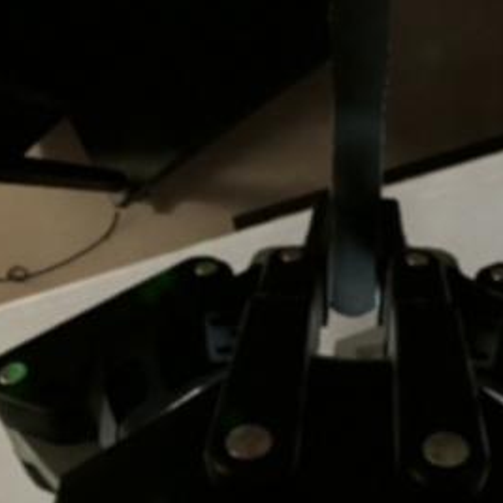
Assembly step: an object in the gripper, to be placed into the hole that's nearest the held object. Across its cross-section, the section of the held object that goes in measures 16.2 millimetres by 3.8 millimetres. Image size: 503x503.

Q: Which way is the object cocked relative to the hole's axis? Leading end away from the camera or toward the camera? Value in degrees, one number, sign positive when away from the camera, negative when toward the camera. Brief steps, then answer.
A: If it were straight, the object would be seen about 66° from end-on
It's seen about 61° from end-on
Its tail end leans 66 - 61 = 5° toward the camera, so its leading end points away from the camera
=> 5
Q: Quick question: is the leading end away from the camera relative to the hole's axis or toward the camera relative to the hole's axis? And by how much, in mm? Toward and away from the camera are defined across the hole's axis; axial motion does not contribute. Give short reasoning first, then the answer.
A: Leading end at (353, 316), hole at (386, 349)
Gap along the axis ≈ 13.4 mm
Pushed straight in, it lands at (359, 352)
Its miss has a component of 1.0 px away from the camera
Scale that way ≈ 1.41 px/mm
Offset = 1.0 / 1.41 = 0.7 mm
=> 0.7 mm away
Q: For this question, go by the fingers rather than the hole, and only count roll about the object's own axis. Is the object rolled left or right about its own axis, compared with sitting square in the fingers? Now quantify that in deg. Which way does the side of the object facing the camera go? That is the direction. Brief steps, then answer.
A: Across its leading end, its midline runs from (337, 317) to (368, 315)
Square in the fingers, that would run from (337, 316) to (368, 317)
So it's rolled about 9° right
=> 9 degrees right
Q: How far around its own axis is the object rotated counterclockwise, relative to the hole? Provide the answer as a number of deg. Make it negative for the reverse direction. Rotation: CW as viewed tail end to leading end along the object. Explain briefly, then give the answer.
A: Across its leading end, its midline runs from (337, 317) to (368, 315)
Matched to the hole, that would run from (337, 315) to (368, 317)
So it's rolled about 11° counterclockwise
=> 11
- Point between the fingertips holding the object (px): (355, 226)
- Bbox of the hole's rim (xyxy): [354, 340, 418, 358]
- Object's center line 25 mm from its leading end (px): (355, 244)
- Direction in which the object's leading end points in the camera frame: [-0.02, 0.96, 0.29]
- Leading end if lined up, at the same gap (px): (381, 313)
